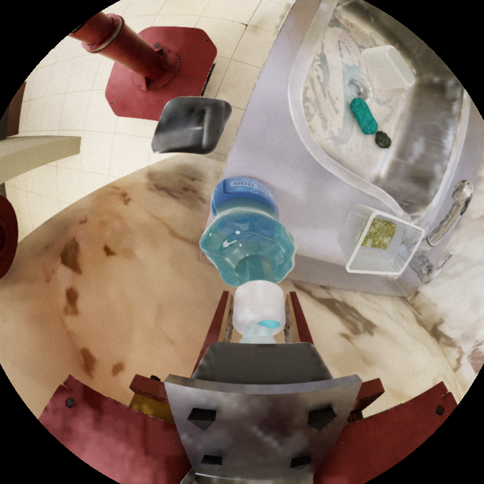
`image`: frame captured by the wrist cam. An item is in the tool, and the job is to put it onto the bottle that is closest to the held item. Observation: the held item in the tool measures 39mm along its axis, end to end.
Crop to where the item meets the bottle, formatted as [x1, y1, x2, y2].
[200, 270, 300, 370]
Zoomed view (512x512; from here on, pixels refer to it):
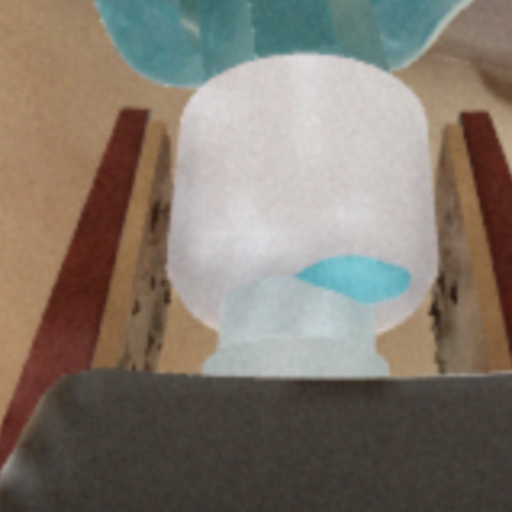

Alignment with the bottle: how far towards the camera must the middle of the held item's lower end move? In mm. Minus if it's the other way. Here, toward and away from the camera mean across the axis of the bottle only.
0

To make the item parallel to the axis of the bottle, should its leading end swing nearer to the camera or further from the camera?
Further

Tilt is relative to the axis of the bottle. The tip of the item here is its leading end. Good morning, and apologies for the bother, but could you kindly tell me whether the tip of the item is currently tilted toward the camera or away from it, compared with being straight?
Toward

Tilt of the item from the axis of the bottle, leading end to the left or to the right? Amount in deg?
7.5° right

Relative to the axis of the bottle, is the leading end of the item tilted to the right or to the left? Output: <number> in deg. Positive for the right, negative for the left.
7.5

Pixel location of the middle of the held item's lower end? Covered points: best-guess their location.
(303, 136)

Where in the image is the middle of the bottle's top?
(299, 115)

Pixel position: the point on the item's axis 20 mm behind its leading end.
(302, 274)

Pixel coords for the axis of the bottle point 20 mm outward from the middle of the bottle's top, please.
(319, 240)

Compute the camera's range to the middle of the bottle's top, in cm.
12.4 cm

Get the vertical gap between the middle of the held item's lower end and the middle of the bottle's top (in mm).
4

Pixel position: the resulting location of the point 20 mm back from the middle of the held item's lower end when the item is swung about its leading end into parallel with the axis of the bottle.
(324, 267)

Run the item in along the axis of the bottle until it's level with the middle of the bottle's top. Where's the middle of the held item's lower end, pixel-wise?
(299, 112)
